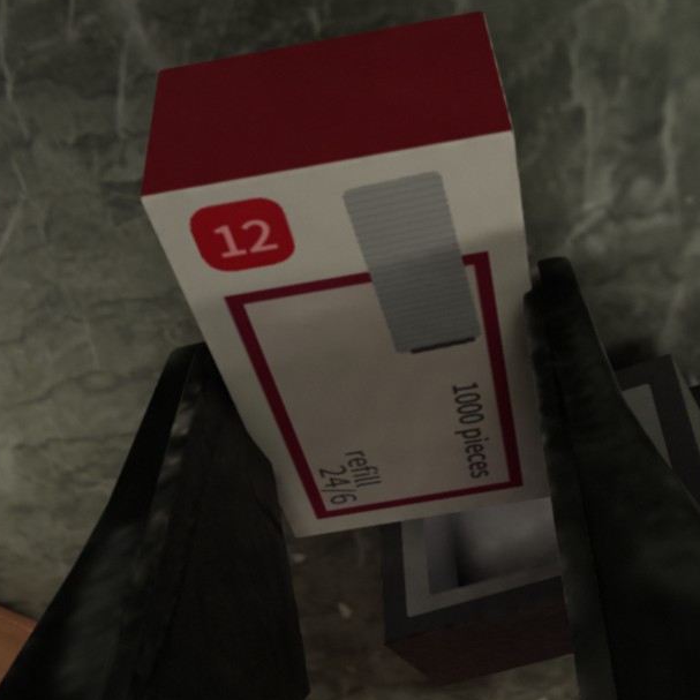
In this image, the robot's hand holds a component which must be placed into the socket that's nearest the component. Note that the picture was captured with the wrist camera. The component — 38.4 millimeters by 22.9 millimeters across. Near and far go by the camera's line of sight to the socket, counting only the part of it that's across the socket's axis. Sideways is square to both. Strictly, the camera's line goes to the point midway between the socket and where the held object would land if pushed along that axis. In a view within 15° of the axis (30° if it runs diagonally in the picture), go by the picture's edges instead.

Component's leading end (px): [417, 453]
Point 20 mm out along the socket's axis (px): [483, 442]
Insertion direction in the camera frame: [0.44, 0.59, 0.68]
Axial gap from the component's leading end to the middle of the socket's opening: 25.0 mm
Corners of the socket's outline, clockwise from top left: [419, 470], [627, 403], [659, 531], [429, 595]
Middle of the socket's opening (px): [530, 498]
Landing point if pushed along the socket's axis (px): [482, 521]

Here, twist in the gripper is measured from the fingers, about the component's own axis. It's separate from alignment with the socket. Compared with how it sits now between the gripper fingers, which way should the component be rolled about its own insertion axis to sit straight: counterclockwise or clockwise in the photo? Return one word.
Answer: clockwise

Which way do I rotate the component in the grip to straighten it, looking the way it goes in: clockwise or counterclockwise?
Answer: clockwise

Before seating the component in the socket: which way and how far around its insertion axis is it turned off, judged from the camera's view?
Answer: counterclockwise 2°

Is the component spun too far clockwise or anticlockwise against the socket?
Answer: anticlockwise
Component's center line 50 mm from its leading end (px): [353, 216]
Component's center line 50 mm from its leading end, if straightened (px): [236, 261]

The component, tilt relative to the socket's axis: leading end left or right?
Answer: Left

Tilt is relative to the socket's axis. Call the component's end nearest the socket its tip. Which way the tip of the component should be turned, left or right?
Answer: It should be turned to the right.

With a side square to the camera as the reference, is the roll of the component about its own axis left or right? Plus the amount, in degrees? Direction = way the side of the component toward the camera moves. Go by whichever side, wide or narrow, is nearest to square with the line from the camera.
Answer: Left, 7°
